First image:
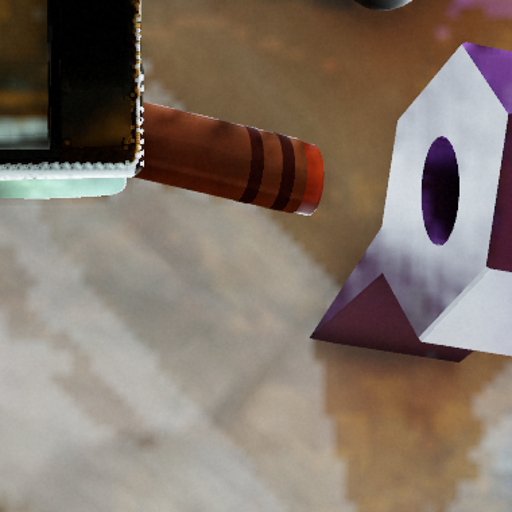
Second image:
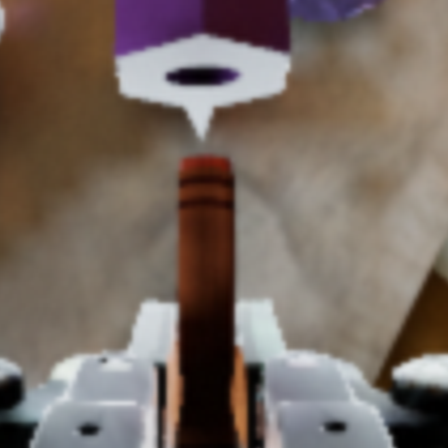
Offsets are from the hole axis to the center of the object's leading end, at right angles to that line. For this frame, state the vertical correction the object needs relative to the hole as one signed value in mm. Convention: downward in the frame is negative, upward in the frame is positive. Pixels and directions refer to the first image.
+1.8 mm

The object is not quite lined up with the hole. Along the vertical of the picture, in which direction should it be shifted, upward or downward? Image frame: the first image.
Upward

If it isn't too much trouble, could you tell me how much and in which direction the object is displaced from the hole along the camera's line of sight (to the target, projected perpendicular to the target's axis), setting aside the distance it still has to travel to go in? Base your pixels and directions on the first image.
2.1 mm away from the camera

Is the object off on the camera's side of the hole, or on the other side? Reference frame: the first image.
the other side

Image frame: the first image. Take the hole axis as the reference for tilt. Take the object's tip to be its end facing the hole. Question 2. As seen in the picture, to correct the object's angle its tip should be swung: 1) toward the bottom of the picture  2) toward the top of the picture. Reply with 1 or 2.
2

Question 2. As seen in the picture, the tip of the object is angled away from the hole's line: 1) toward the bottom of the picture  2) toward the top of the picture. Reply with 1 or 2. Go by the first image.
1

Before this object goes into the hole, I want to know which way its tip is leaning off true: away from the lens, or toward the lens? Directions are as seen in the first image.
Away from the lens

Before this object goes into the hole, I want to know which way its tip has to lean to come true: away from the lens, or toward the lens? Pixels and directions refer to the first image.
Toward the lens
